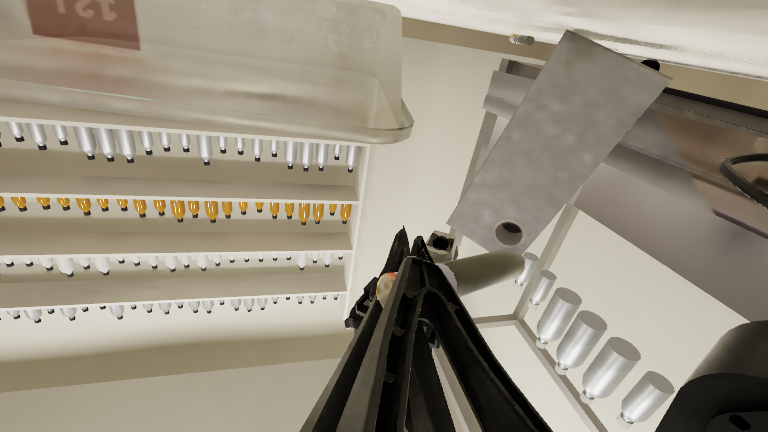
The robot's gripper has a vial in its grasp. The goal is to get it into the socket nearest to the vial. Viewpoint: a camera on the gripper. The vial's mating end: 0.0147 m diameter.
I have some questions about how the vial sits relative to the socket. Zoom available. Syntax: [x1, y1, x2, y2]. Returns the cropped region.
[450, 190, 630, 370]
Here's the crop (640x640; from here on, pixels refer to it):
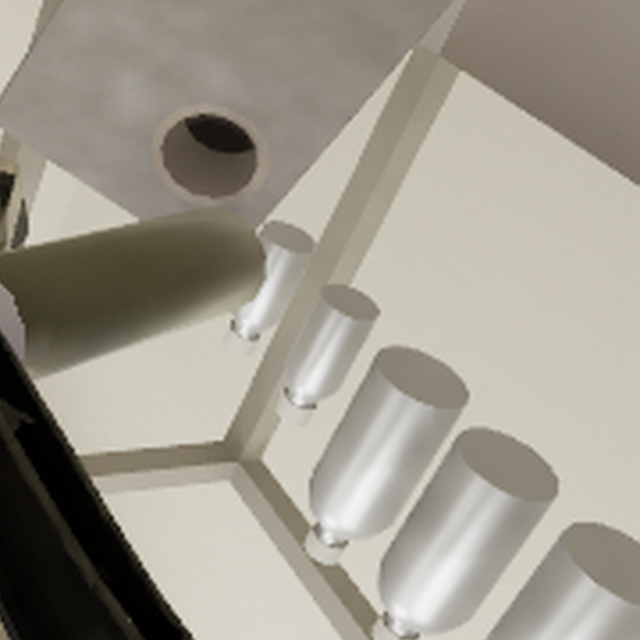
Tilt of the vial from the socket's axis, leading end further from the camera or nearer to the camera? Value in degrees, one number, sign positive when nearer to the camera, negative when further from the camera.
-12
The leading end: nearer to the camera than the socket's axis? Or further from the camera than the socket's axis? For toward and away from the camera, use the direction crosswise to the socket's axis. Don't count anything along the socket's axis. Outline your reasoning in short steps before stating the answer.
Leading end at (218, 258), socket at (208, 156)
Gap along the axis ≈ 35.5 mm
Pushed straight in, it lands at (259, 151)
Its miss has a component of 22.4 px nearer to the camera
Scale that way ≈ 5.48 px/mm
Offset = 22.4 / 5.48 = 4.1 mm
=> Nearer
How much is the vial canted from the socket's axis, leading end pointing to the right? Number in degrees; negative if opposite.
22
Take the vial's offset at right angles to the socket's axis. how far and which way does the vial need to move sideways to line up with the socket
6.8 mm left
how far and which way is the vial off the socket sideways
6.8 mm right
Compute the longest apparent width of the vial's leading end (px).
108
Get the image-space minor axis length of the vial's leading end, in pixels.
94
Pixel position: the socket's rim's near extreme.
(224, 117)
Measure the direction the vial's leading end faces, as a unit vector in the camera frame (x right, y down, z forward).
[0.74, -0.04, 0.68]
